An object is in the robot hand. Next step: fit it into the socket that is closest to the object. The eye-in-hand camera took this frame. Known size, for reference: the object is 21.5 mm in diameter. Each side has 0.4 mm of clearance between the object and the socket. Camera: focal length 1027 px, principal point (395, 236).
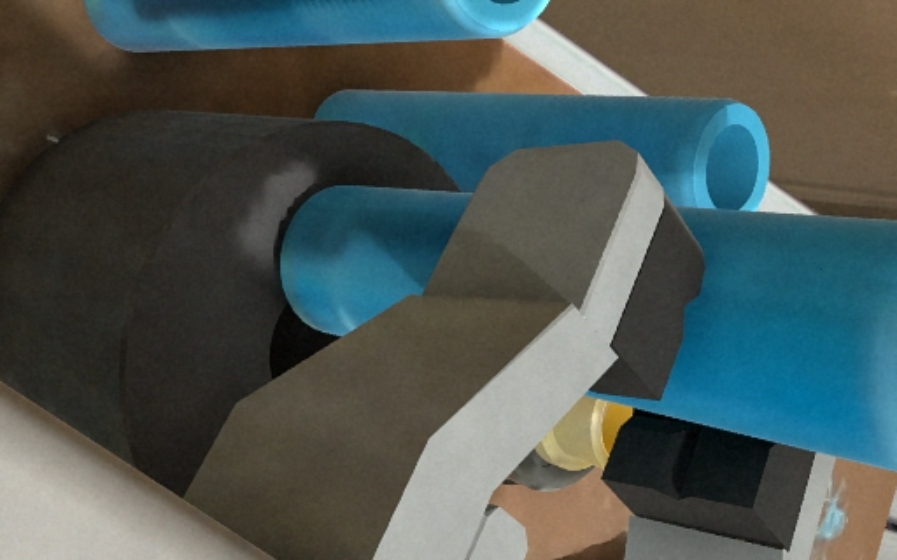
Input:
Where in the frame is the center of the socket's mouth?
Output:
(333, 346)
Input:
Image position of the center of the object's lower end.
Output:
(339, 259)
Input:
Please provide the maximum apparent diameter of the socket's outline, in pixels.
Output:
151 px
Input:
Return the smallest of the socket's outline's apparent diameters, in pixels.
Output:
118 px
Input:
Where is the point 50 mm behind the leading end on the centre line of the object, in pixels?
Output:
(621, 302)
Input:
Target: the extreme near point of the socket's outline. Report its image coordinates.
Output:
(273, 330)
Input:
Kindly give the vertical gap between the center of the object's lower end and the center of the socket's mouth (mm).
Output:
2.8 mm
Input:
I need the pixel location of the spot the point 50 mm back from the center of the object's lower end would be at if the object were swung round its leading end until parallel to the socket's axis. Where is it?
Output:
(607, 324)
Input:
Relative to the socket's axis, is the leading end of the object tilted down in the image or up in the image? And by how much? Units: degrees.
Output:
down, 3 deg
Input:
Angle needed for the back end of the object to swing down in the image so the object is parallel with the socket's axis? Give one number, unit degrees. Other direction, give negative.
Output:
3
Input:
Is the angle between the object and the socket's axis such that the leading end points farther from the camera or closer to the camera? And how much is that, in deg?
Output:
closer, 1 deg
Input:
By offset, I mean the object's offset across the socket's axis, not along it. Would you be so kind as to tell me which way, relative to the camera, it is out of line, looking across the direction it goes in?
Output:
Toward the camera
